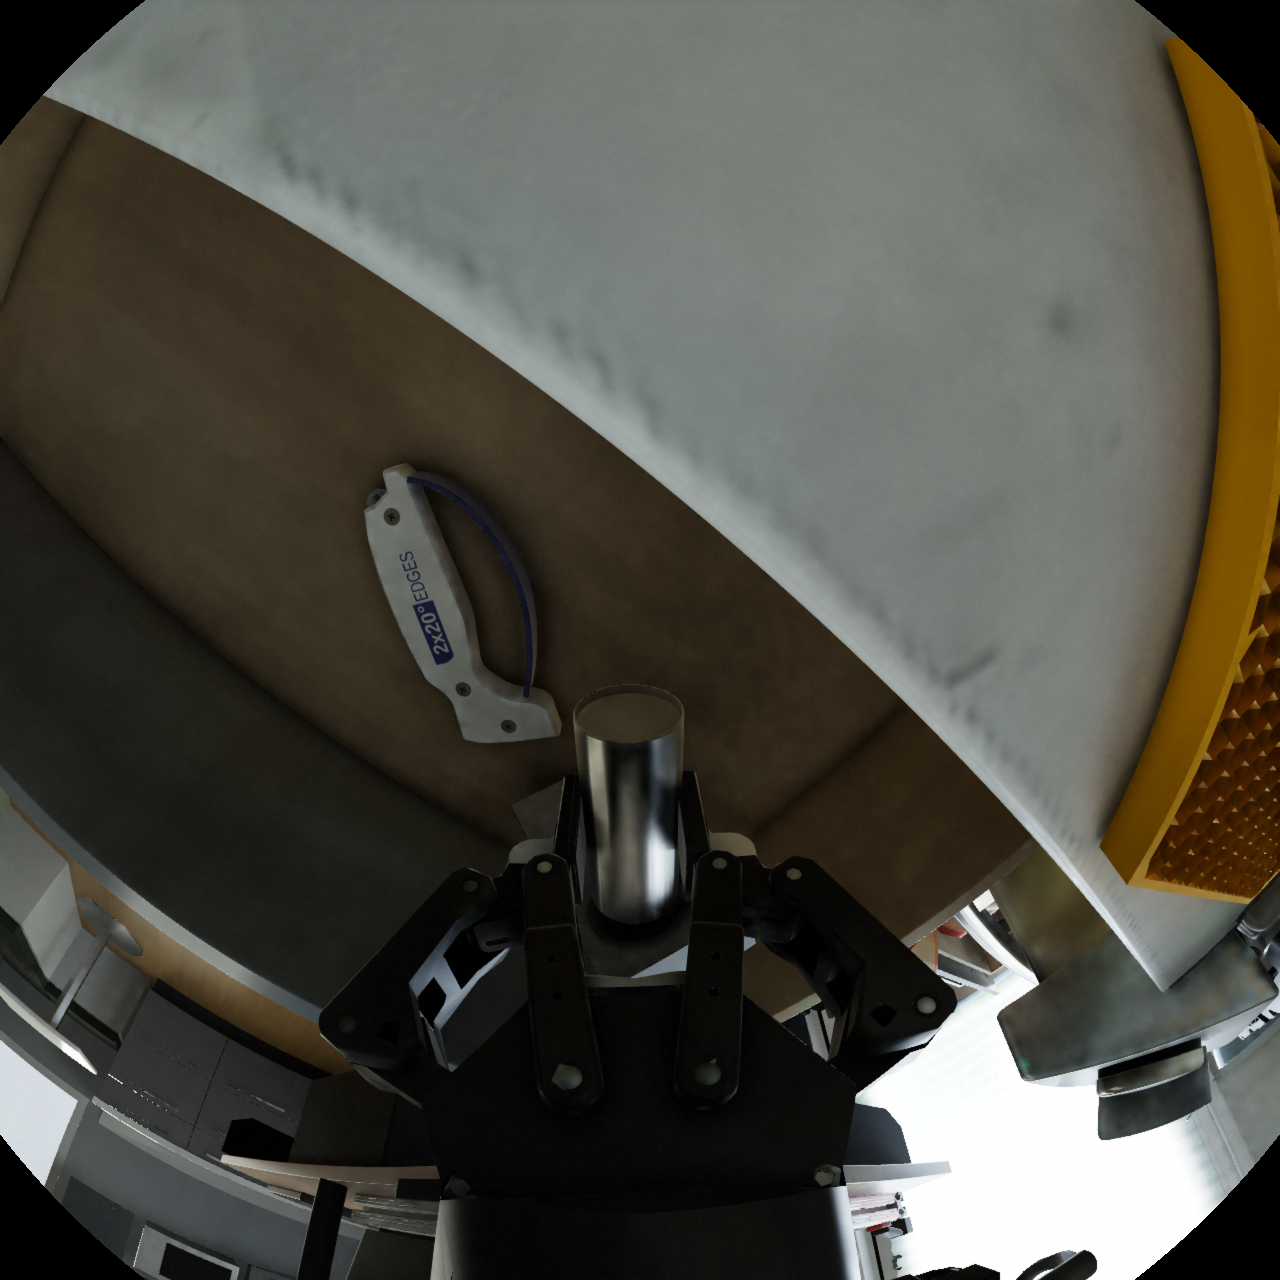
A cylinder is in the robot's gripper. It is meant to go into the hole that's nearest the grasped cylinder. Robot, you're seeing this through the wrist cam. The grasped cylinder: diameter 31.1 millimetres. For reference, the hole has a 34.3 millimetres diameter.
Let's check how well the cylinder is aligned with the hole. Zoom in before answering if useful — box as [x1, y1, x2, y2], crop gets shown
[400, 700, 730, 1030]
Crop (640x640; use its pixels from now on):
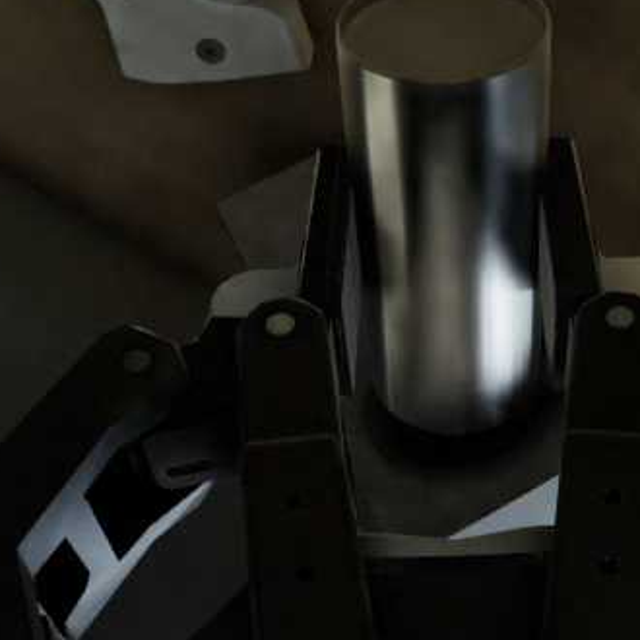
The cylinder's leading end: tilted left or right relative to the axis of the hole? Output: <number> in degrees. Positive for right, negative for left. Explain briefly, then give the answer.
Leading end at [455, 369]
50 mm back along its center line: [448, 168]
If it were straight, that would be at [372, 180]
The difference has a component of 74.4 px right
At about 6.32 px/mm, that's 74.4 / 6.32 = 11.8 mm
Its rear end leans asin(11.8 / 50) = 14° that way, so its leading end points left
So: -14
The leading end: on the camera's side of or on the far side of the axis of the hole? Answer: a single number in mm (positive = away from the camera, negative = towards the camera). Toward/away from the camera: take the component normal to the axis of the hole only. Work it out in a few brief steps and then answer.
Leading end at [455, 369], hole at [461, 393]
Gap along the axis ≈ 5.0 mm
Pushed straight in, it lands at [462, 384]
Its miss has a component of 7.6 px away from the camera
Scale that way ≈ 3.97 px/mm
Offset = 7.6 / 3.97 = 1.9 mm
So: 1.9
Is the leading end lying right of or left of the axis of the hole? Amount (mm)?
0.9 mm right
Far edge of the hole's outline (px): [434, 334]
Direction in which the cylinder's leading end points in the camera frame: [0.02, 0.91, 0.42]
